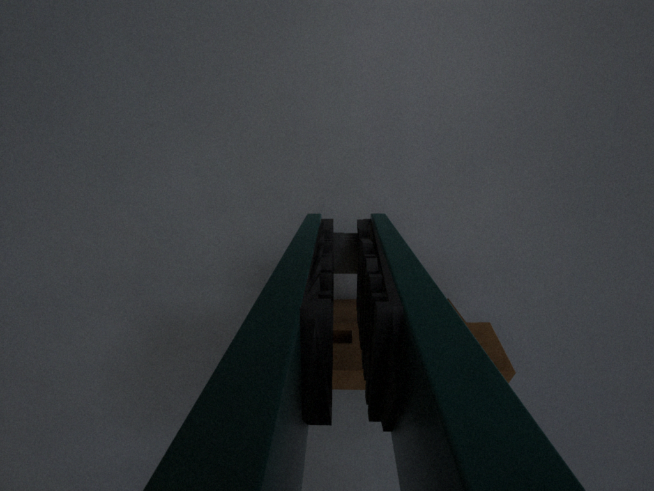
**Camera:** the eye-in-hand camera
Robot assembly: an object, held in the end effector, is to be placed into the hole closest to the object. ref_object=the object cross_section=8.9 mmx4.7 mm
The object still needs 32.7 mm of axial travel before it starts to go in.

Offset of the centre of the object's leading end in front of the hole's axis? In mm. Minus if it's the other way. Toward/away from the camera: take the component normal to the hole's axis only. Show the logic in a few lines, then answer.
Leading end at (343, 269), hole at (339, 336)
Gap along the axis ≈ 32.7 mm
Pushed straight in, it lands at (345, 331)
Its miss has a component of 4.7 px away from the viewer
Scale that way ≈ 2.26 px/mm
Offset = 4.7 / 2.26 = 2.1 mm
Answer: -2.1

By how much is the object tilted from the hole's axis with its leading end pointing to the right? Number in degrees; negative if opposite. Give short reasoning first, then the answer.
Leading end at (343, 269)
10 mm back along its center line: (344, 240)
If it were straight, that would be at (343, 244)
The difference has a component of 1.2 px to the right
At about 3.38 px/mm, that's 1.2 / 3.38 = 0.4 mm
Its tail end leans asin(0.4 / 10) = 2° that way, so its leading end points to the left
Answer: -2

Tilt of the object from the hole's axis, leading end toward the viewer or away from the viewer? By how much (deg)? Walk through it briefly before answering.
Leading end at (343, 269)
10 mm back along its center line: (344, 240)
If it were straight, that would be at (343, 244)
The difference has a component of 4.7 px away from the viewer
At about 2.06 px/mm, that's 4.7 / 2.06 = 2.3 mm
Its tail end leans asin(2.3 / 10) = 13° that way, so its leading end points toward the viewer
Answer: toward, 13°

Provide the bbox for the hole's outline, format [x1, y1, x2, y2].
[326, 330, 352, 343]

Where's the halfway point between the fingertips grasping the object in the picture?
(345, 254)

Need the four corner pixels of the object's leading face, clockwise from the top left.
(330, 266), (357, 266), (358, 273), (329, 273)

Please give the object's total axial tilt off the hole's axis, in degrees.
13°
